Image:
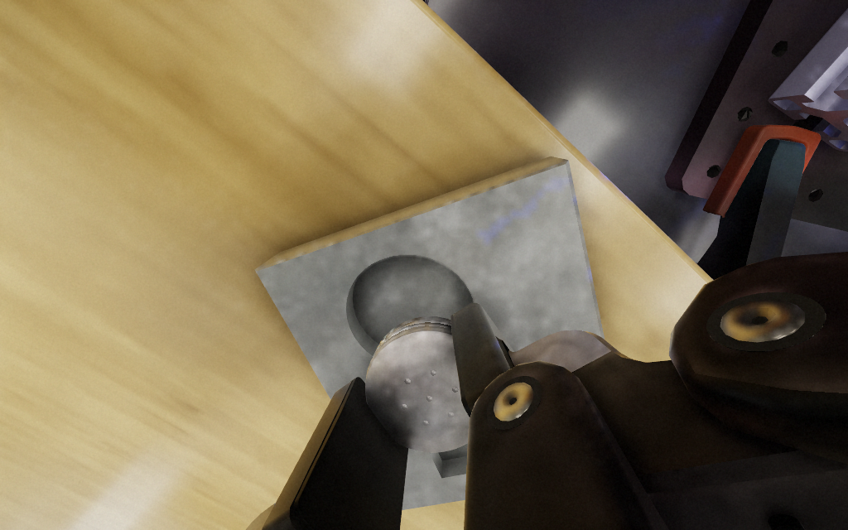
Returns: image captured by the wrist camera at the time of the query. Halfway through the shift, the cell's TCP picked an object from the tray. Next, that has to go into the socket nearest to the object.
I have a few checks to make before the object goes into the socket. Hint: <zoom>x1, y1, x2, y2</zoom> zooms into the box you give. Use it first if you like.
<zoom>320, 180, 640, 500</zoom>
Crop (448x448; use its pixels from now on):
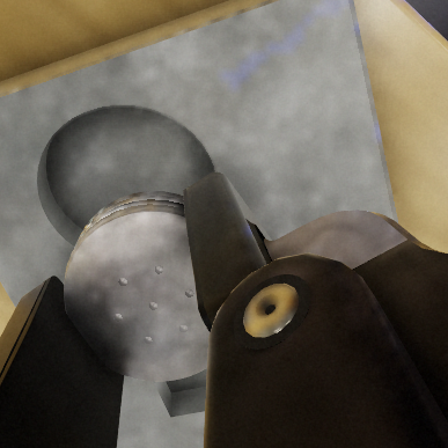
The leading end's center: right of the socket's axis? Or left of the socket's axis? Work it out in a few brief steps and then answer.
Leading end at (156, 272), socket at (126, 190)
Gap along the axis ≈ 12.2 mm
Pushed straight in, it lands at (159, 232)
Its miss has a component of 38.5 px right
Scale that way ≈ 4.96 px/mm
Offset = 38.5 / 4.96 = 7.8 mm
=> right
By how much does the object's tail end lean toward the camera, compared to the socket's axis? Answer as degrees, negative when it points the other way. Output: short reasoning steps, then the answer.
Leading end at (156, 272)
10 mm back along its center line: (153, 303)
If it were straight, that would be at (152, 315)
The difference has a component of 11.1 px toward the camera
At about 4.85 px/mm, that's 11.1 / 4.85 = 2.3 mm
Its tail end leans asin(2.3 / 10) = 13° that way, so its leading end points away from the camera
=> 13
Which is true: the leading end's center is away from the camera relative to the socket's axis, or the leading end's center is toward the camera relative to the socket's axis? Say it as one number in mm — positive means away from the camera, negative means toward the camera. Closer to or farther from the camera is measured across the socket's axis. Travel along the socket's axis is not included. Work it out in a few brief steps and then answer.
Leading end at (156, 272), socket at (126, 190)
Gap along the axis ≈ 12.2 mm
Pushed straight in, it lands at (159, 232)
Its miss has a component of 36.1 px away from the camera
Scale that way ≈ 4.22 px/mm
Offset = 36.1 / 4.22 = 8.6 mm
=> 8.6
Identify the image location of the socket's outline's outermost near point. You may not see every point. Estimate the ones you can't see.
(136, 105)
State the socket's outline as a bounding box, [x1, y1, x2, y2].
[36, 105, 216, 264]
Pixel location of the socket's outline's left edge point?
(36, 177)
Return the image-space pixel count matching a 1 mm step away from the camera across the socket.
4.4
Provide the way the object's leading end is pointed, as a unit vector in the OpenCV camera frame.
[0.06, -0.15, 0.99]
